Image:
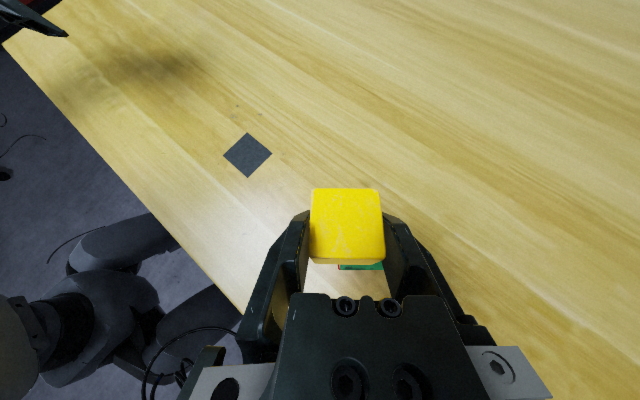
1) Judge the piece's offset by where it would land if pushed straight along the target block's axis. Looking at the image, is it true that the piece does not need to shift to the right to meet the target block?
No
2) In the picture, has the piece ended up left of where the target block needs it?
Yes
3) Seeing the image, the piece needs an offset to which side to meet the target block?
The right
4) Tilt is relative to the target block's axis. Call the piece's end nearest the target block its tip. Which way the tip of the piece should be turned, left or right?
It should be turned to the right.
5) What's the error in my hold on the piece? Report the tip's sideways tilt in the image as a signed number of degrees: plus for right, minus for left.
-2°
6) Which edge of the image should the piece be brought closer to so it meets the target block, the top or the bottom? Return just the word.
bottom
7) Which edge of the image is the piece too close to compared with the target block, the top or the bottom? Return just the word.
top
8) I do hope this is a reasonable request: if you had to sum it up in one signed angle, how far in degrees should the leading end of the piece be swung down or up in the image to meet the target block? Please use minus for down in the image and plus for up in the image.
+8°
